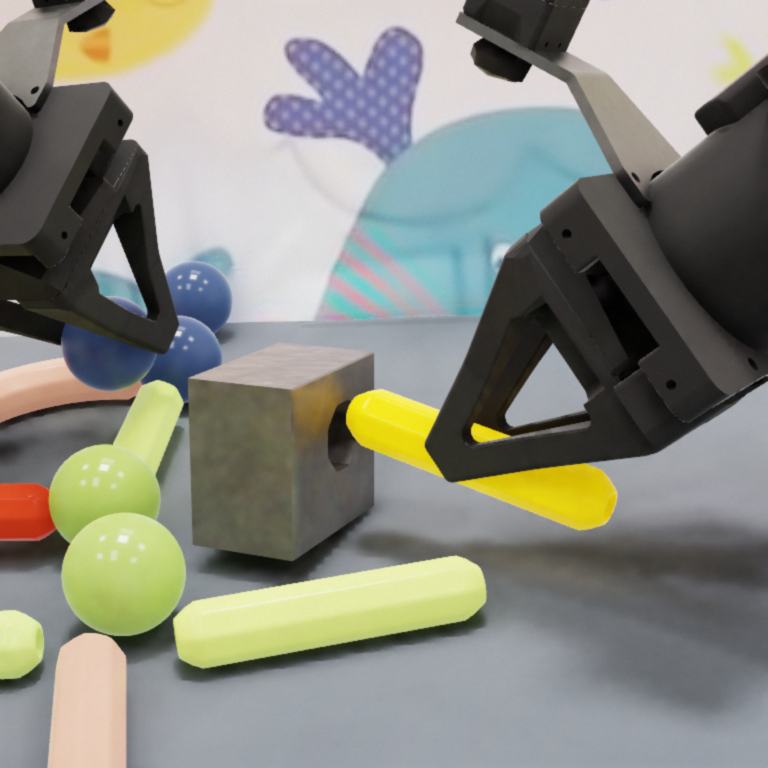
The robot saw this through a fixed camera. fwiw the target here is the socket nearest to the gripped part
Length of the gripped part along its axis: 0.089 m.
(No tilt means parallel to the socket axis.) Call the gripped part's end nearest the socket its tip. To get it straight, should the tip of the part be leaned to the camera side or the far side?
Lean it 3° to the camera side.
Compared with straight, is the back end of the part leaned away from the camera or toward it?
Toward the camera
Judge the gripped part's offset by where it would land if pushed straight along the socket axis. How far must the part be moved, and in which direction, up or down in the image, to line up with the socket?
8 mm down
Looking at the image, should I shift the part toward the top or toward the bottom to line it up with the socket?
Shift it toward the bottom of the image.
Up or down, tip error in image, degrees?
Up 13°
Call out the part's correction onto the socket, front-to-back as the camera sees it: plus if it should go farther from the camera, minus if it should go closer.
+2 mm
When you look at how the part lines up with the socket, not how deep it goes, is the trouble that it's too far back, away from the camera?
No
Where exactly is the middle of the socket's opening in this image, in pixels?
(343, 435)
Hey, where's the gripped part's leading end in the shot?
(355, 410)
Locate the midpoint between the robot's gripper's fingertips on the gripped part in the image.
(452, 456)
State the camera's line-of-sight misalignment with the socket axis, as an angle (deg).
65
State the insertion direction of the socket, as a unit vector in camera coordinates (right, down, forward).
[-0.91, -0.10, 0.40]
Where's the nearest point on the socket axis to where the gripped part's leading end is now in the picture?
(355, 437)
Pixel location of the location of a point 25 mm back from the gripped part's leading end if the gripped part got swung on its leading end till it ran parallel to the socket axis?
(427, 419)
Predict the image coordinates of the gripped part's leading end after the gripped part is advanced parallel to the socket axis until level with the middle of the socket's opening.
(343, 409)
